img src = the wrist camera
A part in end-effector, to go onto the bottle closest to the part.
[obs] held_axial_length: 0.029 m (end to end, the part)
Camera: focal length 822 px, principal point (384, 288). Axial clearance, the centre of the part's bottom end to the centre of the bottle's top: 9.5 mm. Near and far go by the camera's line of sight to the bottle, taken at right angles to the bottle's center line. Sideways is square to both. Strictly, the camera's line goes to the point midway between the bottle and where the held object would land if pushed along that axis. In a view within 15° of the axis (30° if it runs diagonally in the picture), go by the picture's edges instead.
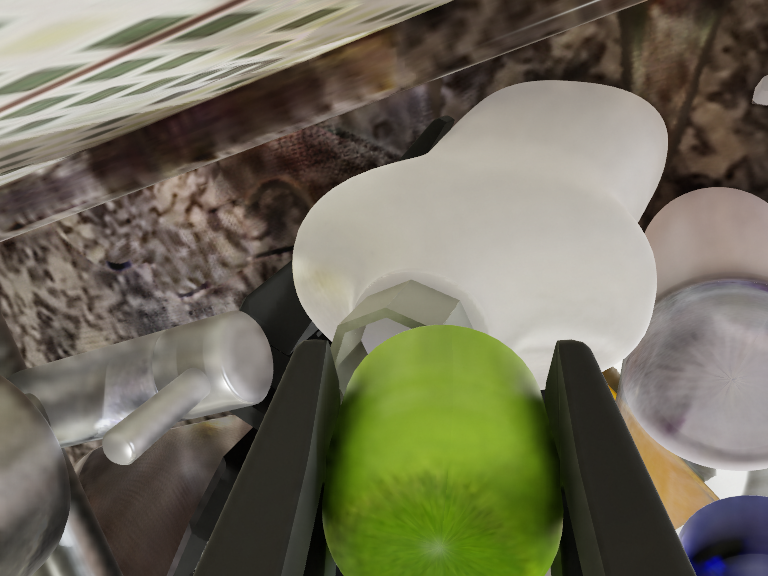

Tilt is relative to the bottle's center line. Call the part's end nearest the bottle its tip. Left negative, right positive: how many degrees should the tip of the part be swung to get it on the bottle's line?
10.3°
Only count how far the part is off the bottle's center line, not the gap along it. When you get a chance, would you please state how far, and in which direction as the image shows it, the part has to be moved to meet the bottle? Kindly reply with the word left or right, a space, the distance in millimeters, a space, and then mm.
left 8.9 mm
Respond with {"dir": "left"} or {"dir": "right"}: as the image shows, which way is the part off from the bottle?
{"dir": "right"}
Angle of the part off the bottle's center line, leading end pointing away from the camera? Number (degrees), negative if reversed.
10.0
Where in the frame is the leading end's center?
(442, 418)
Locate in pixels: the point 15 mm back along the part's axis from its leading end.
(441, 474)
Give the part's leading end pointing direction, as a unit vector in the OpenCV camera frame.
[0.07, -0.27, 0.96]
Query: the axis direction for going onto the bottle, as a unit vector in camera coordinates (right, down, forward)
[0.31, -0.32, 0.90]
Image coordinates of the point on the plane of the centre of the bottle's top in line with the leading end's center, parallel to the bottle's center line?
(459, 387)
